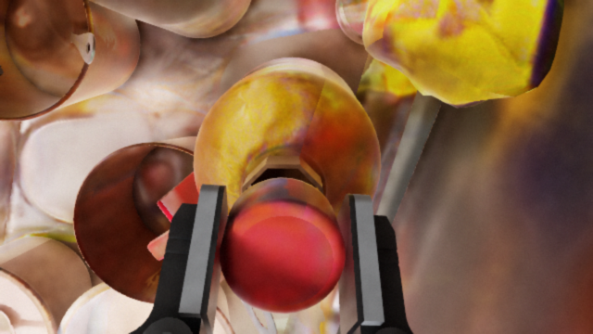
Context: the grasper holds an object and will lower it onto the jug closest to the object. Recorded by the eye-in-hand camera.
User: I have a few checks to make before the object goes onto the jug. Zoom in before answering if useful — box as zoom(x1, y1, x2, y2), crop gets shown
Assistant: zoom(200, 120, 370, 290)
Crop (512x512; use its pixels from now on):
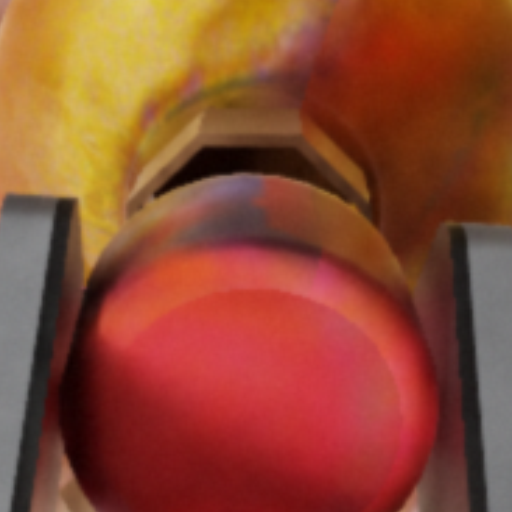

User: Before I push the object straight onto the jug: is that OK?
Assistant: No. Tilt the object's rear end 4 deg left and 4 deg to the near side, pivoting on its leading end. Shift the object 5.0 mm to the near side. Then push it straight on.

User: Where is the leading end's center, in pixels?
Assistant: x=246, y=326

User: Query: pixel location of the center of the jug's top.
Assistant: x=249, y=252

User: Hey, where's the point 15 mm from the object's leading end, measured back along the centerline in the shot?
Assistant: x=251, y=392

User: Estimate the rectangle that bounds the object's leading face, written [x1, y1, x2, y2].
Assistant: [80, 171, 409, 471]

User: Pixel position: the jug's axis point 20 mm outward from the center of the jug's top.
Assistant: x=243, y=311

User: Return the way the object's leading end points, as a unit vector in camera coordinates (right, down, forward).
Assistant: [-0.06, -0.29, 0.96]

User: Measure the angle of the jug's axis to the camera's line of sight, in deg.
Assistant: 17

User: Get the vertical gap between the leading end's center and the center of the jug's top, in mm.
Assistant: 10.8

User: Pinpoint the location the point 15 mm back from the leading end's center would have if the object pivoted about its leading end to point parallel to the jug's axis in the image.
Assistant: x=241, y=381

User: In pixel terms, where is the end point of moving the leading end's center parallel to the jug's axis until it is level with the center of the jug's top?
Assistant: x=249, y=294
